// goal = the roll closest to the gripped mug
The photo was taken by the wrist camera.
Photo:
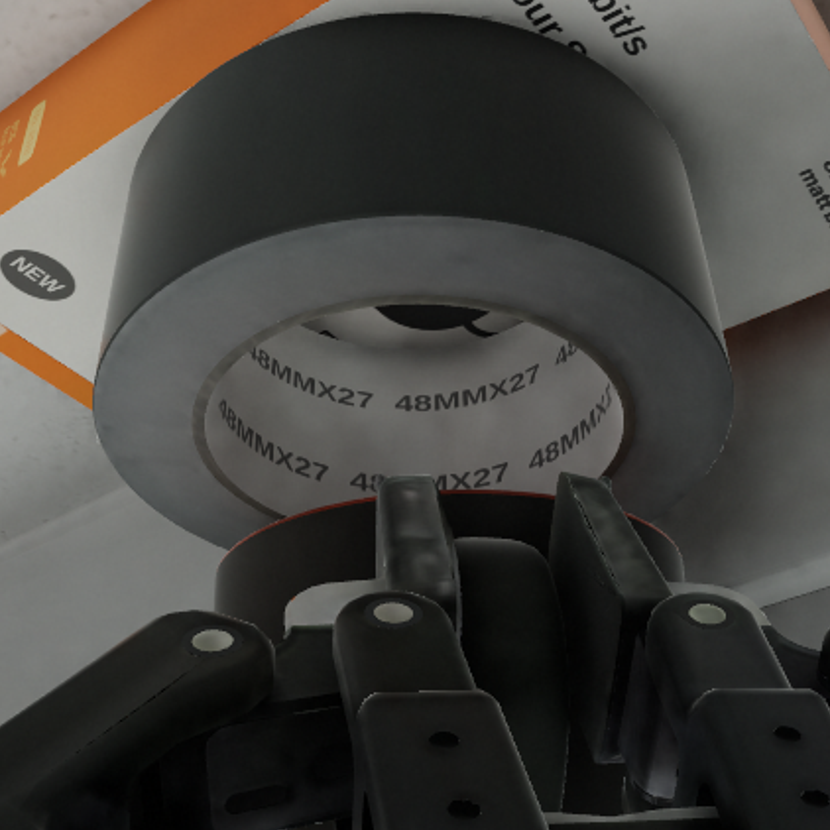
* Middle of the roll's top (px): (414, 439)
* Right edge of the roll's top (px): (730, 432)
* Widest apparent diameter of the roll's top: 642 px
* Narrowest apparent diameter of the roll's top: 369 px
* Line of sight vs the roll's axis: 56 degrees
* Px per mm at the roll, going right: 5.5
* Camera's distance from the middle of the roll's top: 22.3 cm
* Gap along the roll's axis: 19 mm
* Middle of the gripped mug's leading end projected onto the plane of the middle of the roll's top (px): (447, 496)
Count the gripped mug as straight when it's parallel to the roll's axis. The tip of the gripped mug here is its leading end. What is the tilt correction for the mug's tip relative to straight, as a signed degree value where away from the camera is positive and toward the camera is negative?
+7°
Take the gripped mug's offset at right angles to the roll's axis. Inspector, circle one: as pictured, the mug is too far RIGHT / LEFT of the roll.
Right
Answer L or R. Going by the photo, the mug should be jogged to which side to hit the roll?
L
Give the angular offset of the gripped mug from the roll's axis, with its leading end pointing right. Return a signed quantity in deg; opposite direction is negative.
0
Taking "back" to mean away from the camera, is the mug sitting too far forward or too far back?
too far back
